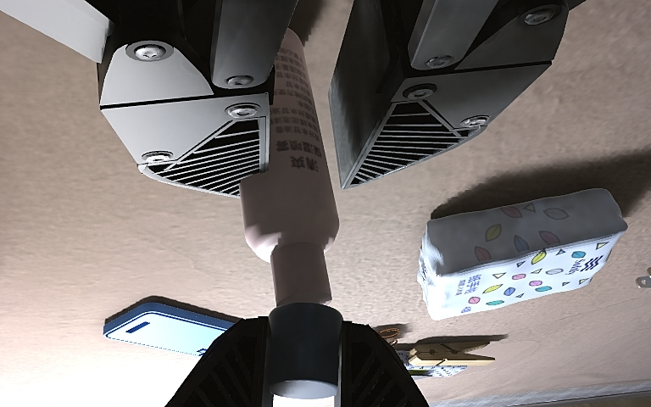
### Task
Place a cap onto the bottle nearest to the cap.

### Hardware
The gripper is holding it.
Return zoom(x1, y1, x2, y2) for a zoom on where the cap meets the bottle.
zoom(230, 247, 390, 407)
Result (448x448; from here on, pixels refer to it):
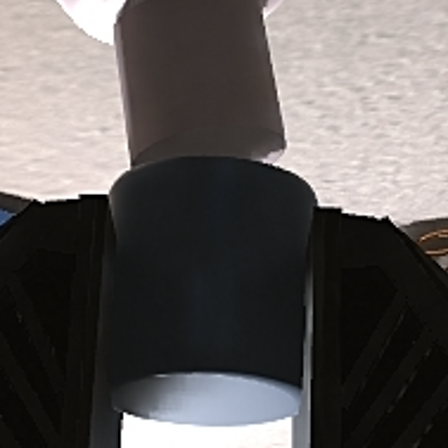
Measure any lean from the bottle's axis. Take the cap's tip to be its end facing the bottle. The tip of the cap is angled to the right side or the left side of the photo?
It is angled to the right side.
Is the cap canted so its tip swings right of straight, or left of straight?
Right
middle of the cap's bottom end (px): [213, 191]
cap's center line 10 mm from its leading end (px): [207, 328]
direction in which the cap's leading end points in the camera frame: [0.03, -0.85, 0.53]
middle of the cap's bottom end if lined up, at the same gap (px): [215, 194]
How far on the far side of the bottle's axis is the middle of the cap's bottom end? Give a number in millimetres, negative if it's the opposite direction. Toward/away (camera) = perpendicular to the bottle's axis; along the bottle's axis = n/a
-0.6
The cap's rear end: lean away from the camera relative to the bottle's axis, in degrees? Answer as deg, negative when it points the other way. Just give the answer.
-1
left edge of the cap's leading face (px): [108, 190]
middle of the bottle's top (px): [209, 158]
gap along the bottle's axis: 2.8 mm
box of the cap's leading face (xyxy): [108, 150, 318, 228]
